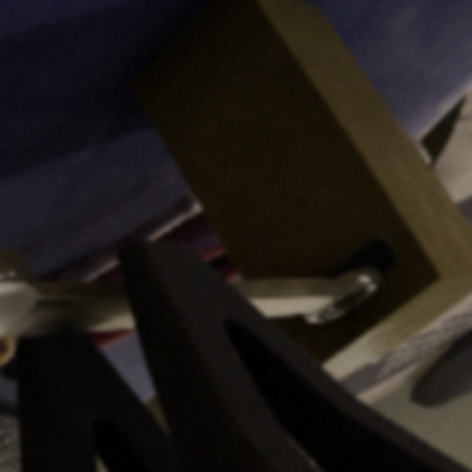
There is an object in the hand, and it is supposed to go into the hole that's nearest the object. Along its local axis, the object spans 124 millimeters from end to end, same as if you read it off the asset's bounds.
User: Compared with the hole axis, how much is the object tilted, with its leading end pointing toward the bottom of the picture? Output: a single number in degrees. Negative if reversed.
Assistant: 1

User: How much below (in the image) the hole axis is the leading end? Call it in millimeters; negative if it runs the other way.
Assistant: 4.2

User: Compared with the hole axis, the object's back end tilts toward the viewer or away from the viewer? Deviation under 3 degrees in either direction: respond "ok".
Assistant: ok

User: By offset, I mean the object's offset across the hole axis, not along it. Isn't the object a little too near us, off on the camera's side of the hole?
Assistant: Yes

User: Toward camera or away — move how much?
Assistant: 1.7 mm away from the camera.
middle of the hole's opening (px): [352, 275]
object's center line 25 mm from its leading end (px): [305, 297]
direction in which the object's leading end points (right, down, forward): [0.56, 0.07, 0.83]
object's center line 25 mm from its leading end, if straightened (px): [303, 299]
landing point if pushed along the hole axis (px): [361, 293]
